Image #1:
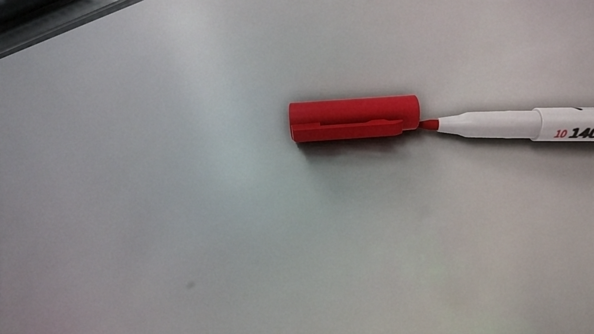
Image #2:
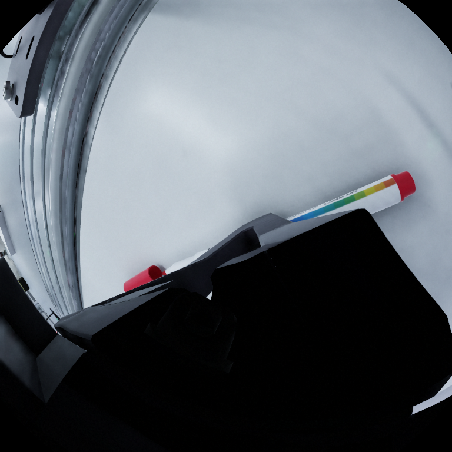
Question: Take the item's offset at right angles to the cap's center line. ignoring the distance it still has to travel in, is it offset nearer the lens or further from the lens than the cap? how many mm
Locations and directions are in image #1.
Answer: further from the lens, 2.2 mm

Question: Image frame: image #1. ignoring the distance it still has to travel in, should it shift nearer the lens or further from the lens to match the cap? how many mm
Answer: nearer the lens, 2.2 mm

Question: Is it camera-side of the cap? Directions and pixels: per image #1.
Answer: No.

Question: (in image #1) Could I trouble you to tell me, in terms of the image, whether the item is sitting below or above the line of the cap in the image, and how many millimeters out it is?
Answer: Below, 4.2 mm

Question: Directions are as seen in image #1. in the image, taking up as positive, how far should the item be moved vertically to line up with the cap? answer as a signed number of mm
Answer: +4.2 mm

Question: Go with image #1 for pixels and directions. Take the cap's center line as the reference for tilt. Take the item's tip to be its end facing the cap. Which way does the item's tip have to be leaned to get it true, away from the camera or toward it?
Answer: Toward

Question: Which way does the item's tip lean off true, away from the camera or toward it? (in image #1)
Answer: Away

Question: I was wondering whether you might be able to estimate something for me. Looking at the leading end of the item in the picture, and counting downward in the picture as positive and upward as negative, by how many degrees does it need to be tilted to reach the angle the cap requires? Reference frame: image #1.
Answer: +4.3°
